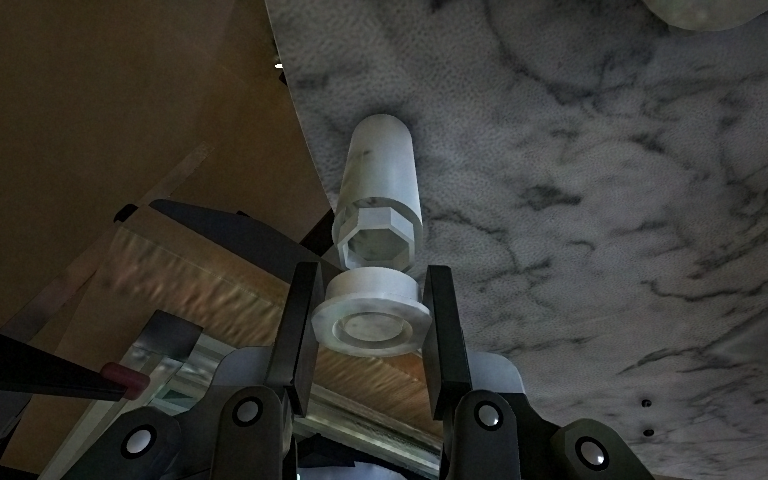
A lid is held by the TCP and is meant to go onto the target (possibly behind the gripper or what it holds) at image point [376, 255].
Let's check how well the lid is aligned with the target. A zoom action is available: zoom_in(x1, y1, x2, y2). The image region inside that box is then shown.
zoom_in(290, 200, 460, 370)
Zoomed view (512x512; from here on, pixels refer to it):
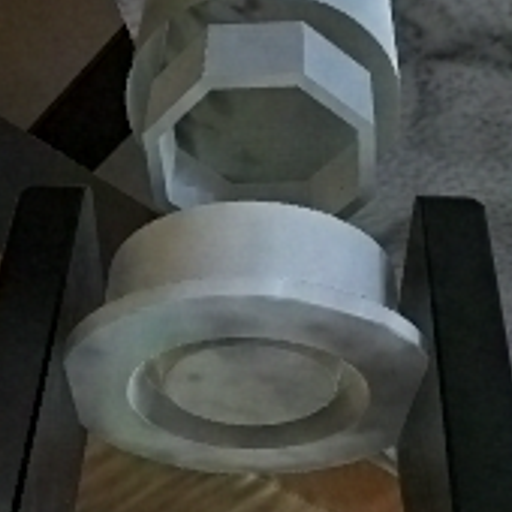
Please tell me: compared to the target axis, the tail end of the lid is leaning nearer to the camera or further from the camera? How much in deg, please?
Further, 11°
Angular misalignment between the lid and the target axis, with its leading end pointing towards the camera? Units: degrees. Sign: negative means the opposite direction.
11
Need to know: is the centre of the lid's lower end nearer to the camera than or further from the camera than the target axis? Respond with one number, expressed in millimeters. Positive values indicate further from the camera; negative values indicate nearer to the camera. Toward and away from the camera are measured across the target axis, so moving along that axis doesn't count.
12.3
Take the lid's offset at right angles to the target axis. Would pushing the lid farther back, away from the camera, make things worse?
Yes
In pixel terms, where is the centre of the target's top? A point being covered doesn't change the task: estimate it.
(261, 166)
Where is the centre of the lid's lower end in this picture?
(253, 284)
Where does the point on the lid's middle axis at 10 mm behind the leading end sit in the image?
(249, 376)
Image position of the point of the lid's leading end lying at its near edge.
(256, 199)
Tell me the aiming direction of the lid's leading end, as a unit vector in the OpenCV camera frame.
[0.01, -0.76, 0.65]
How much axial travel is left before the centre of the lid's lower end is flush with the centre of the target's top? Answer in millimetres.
3.6 mm
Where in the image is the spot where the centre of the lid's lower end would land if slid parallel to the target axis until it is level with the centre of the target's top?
(254, 258)
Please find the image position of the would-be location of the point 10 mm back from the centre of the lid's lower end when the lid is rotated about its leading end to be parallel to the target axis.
(249, 364)
